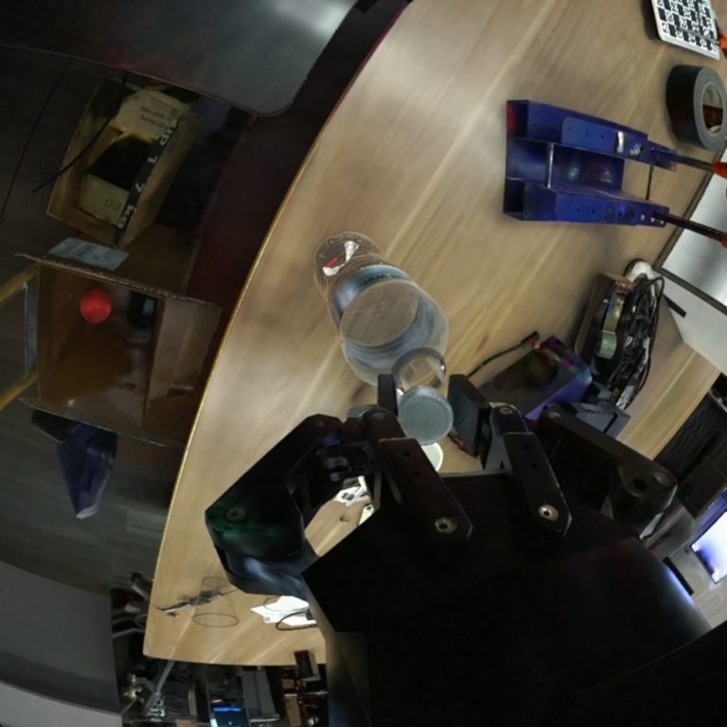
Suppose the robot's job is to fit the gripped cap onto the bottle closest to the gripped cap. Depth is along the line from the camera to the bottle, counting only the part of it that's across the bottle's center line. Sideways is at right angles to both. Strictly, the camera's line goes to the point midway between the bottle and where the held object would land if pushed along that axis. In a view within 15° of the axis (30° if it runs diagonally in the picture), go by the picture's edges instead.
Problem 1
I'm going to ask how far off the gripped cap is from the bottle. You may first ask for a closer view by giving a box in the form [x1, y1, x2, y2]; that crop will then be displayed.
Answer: [340, 340, 460, 460]
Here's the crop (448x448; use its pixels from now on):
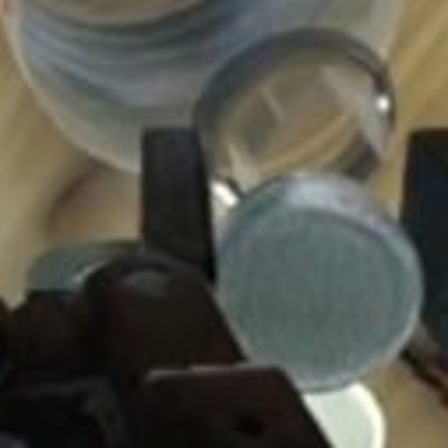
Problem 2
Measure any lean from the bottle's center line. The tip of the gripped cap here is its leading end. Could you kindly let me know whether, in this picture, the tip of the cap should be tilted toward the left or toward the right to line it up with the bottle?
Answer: The tip should be tilted toward the left.
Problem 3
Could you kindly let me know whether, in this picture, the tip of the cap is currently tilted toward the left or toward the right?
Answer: The tip is tilted toward the right.
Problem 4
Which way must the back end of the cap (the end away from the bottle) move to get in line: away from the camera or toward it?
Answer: Away from the camera
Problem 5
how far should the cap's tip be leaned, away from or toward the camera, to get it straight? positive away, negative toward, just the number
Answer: -18°
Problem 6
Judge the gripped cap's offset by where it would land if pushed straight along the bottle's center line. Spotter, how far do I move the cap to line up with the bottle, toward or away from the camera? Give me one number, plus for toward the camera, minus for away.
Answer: +2.1 mm
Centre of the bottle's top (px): [322, 166]
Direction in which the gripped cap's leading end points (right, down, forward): [-0.05, -0.34, 0.94]
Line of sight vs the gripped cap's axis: 30 degrees
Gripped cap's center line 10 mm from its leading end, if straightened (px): [333, 321]
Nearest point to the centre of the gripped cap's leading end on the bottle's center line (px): [356, 223]
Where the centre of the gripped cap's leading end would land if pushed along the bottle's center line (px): [273, 208]
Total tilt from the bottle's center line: 18 degrees
